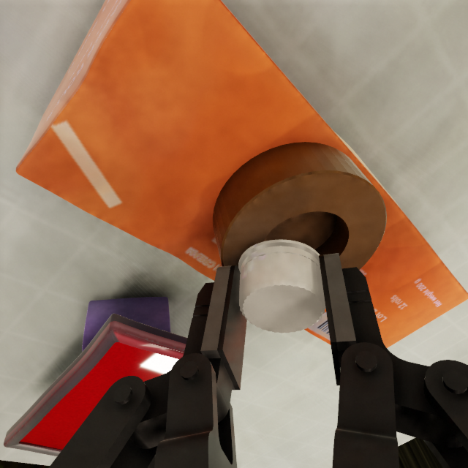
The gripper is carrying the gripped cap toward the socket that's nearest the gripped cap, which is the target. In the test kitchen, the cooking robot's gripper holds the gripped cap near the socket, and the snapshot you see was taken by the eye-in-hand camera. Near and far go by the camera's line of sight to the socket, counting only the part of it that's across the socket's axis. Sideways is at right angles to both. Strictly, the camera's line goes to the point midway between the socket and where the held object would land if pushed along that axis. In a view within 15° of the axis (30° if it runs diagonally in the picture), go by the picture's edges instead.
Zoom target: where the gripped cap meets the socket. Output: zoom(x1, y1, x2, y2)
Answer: zoom(140, 120, 400, 380)
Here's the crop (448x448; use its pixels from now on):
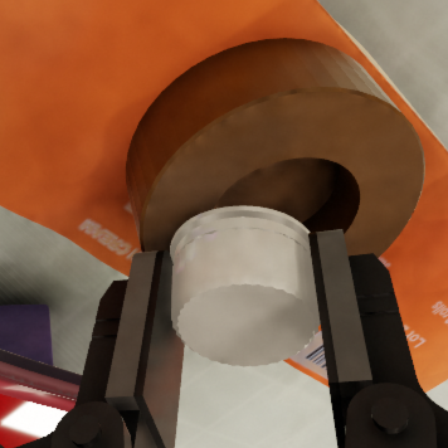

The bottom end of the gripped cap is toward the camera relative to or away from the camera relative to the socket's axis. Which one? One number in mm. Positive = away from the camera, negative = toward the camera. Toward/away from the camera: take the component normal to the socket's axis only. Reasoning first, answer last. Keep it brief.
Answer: Leading end at (242, 256), socket at (285, 217)
Gap along the axis ≈ 4.9 mm
Pushed straight in, it lands at (236, 240)
Its miss has a component of 2.6 px away from the camera
Scale that way ≈ 3.08 px/mm
Offset = 2.6 / 3.08 = 0.8 mm
Answer: 0.8

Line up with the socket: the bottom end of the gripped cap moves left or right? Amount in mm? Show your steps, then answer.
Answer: Leading end at (242, 256), socket at (285, 217)
Gap along the axis ≈ 4.9 mm
Pushed straight in, it lands at (236, 240)
Its miss has a component of 54.2 px left
Scale that way ≈ 4.56 px/mm
Offset = 54.2 / 4.56 = 11.9 mm
Answer: Right, 11.9 mm
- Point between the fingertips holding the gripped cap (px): (243, 293)
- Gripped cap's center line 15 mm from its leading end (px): (243, 310)
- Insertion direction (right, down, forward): [-0.19, -0.64, 0.75]
